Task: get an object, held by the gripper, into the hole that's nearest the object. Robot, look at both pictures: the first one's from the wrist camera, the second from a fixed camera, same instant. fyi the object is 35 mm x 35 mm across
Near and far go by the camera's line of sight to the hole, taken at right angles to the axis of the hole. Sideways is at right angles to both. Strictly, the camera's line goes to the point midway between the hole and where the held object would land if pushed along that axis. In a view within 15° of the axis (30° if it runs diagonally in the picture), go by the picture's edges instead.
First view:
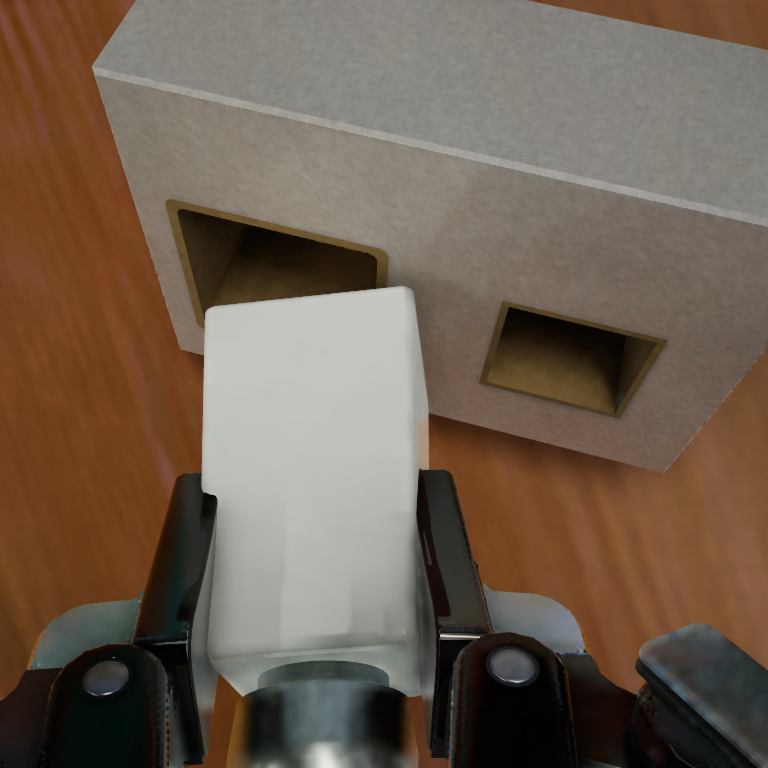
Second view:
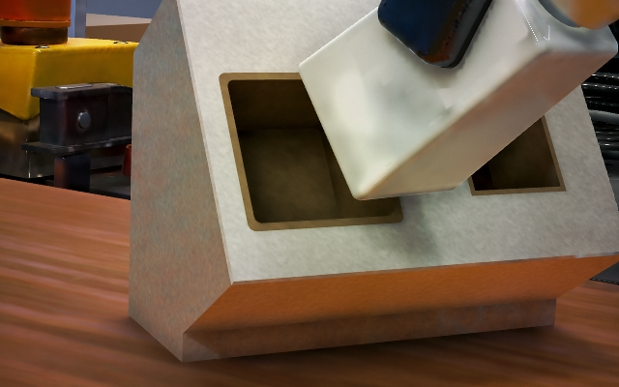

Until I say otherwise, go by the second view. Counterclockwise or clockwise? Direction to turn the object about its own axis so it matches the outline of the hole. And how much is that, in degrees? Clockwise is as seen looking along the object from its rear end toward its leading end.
Clockwise, 10°

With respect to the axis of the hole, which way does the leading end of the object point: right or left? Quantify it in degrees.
Left, 6°

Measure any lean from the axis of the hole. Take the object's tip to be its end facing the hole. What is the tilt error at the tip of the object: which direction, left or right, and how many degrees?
Left, 6°

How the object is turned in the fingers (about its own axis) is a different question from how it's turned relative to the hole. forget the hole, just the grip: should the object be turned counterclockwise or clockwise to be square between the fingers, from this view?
clockwise

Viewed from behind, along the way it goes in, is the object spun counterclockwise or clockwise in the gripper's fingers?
counterclockwise

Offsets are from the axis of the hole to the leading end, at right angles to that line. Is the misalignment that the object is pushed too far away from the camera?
Yes

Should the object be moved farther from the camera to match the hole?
No

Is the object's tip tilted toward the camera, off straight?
Yes.
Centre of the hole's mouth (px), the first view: (282, 294)
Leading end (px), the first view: (325, 356)
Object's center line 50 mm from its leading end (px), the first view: (324, 626)
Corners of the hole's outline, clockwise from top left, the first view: (175, 207), (377, 255), (371, 366), (205, 324)
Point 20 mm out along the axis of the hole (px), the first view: (246, 381)
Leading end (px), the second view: (375, 130)
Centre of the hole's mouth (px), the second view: (311, 148)
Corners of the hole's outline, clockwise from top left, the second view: (226, 79), (363, 79), (396, 215), (255, 223)
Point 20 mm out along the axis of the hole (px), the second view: (346, 110)
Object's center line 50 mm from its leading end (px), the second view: (529, 10)
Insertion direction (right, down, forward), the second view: [-0.38, 0.39, 0.84]
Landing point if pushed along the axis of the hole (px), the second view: (356, 149)
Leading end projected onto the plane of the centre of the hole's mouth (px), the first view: (341, 311)
